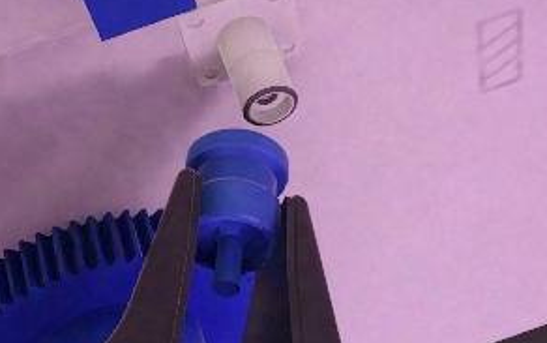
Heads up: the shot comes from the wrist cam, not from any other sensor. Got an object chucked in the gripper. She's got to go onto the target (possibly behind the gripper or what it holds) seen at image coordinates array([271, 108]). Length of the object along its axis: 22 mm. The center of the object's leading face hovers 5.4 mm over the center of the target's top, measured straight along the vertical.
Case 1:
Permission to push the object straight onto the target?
Not yet. Swing the object's rear end 19° to the right and 8° away from the viewer, pivoting on its leading end. Shift the object 7 mm to the right and 2 mm toward the viewer. Then guide it straight on.
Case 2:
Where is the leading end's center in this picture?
(237, 160)
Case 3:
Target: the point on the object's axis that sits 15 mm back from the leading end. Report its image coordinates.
(230, 244)
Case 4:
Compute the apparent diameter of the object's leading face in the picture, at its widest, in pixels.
103
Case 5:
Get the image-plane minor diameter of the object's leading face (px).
67
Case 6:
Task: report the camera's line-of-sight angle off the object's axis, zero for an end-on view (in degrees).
50
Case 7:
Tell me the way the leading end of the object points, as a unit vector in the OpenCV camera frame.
[0.07, -0.72, 0.69]
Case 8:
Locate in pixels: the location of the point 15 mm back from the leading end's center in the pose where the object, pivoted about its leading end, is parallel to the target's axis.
(268, 244)
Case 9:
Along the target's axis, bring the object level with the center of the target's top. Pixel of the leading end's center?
(227, 131)
